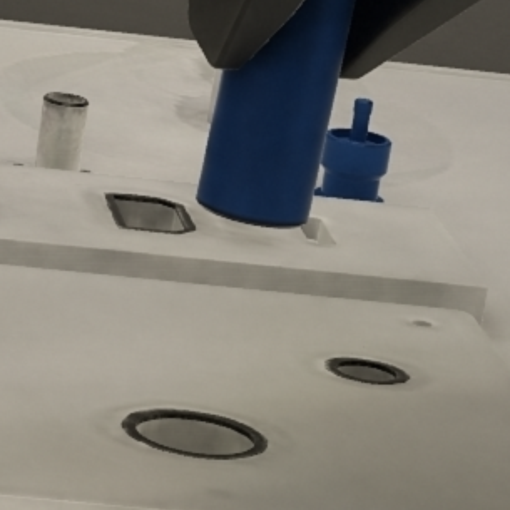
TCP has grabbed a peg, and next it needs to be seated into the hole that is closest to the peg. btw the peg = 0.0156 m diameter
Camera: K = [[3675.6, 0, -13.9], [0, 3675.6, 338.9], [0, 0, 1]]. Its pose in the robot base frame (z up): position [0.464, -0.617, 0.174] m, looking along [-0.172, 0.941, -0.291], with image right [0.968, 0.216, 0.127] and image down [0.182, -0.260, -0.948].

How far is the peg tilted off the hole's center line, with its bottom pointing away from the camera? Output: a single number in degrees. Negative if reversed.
-1
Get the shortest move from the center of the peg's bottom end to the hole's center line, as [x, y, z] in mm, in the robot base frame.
[-3.6, 4.9, 0.0]
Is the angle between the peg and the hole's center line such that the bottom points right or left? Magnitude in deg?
Left, 3°
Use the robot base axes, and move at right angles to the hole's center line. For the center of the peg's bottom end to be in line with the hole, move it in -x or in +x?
-x
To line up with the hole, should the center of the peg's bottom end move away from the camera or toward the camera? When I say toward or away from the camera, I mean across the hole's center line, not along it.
Away
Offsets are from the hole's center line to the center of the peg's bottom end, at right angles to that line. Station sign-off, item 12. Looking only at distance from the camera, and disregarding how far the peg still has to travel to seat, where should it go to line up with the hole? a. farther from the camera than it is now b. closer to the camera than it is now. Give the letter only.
a
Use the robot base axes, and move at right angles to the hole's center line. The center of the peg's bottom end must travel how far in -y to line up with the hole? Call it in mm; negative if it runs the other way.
-5
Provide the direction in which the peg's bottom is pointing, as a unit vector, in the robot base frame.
[-0.05, -0.03, -1.00]
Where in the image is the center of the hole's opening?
(195, 433)
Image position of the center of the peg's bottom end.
(251, 212)
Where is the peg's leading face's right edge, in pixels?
(307, 223)
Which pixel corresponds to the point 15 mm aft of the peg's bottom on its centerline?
(273, 106)
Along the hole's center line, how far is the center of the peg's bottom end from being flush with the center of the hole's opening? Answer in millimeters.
34 mm
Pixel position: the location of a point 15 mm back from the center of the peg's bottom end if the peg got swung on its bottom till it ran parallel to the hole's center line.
(267, 106)
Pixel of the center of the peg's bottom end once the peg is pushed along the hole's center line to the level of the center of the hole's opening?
(214, 448)
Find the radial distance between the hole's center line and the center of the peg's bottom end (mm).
6 mm
